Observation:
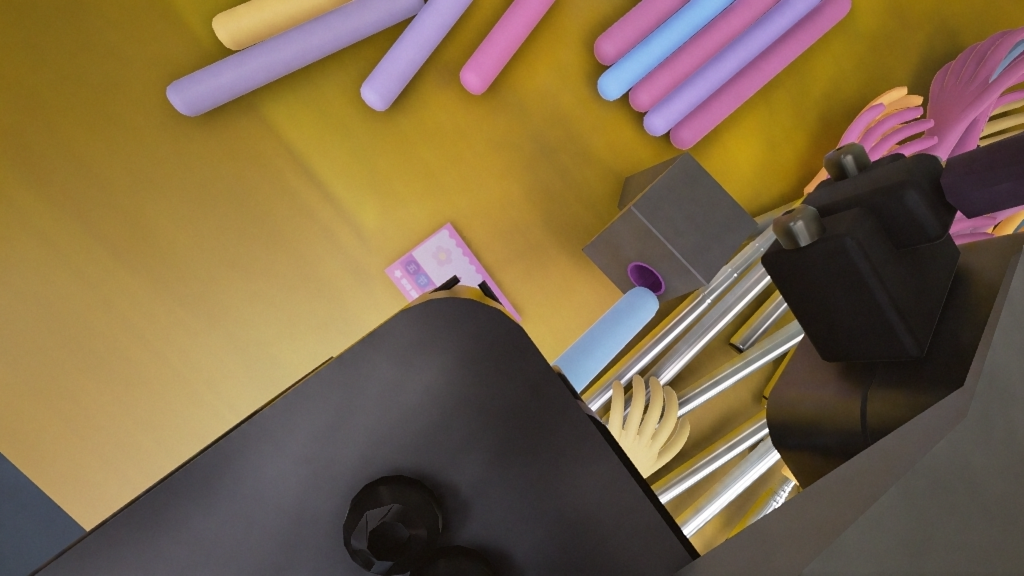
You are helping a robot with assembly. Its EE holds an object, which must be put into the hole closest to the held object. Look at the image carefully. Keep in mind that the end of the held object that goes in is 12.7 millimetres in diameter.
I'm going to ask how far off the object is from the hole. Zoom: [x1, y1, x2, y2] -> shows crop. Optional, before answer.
[550, 220, 710, 380]
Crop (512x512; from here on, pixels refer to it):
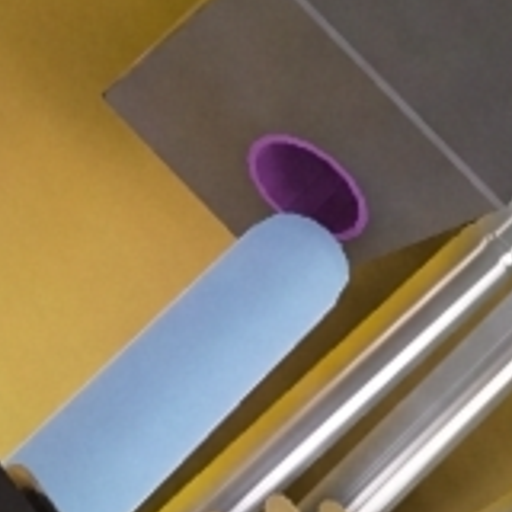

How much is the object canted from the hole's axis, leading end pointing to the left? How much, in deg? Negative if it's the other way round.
-3

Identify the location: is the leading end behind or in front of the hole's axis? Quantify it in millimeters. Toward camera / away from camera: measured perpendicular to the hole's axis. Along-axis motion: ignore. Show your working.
Leading end at (308, 249), hole at (306, 188)
Gap along the axis ≈ 5.1 mm
Pushed straight in, it lands at (333, 221)
Its miss has a component of 7.9 px away from the viewer
Scale that way ≈ 4.68 px/mm
Offset = 7.9 / 4.68 = 1.7 mm
Answer: 1.7 mm behind

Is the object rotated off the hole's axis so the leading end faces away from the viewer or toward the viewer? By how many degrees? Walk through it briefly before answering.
Leading end at (308, 249)
30 mm back along its center line: (144, 410)
If it were straight, that would be at (149, 427)
The difference has a component of 8.0 px toward the viewer
At about 3.37 px/mm, that's 8.0 / 3.37 = 2.4 mm
Its back end leans asin(2.4 / 30) = 5° that way, so its leading end points away from the viewer
Answer: 5 degrees away
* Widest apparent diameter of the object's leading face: 103 px
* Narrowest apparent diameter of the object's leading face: 60 px
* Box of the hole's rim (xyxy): [254, 142, 359, 233]
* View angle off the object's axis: 54 degrees
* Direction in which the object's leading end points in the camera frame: [0.72, -0.57, 0.40]
